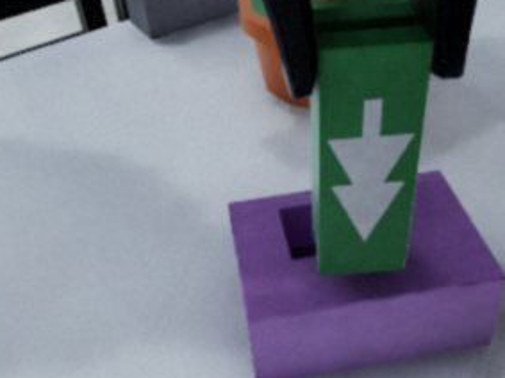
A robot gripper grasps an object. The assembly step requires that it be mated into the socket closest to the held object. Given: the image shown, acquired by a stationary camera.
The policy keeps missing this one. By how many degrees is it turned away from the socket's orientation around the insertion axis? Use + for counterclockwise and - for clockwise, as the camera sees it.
-6°
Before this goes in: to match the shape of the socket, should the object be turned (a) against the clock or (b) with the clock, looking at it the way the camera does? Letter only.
a
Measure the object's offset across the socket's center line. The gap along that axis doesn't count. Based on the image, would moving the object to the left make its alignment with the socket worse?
No
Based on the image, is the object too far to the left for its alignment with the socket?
No
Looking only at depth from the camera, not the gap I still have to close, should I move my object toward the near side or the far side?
Toward the far side.
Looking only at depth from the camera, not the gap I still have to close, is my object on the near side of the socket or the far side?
It's on the near side.
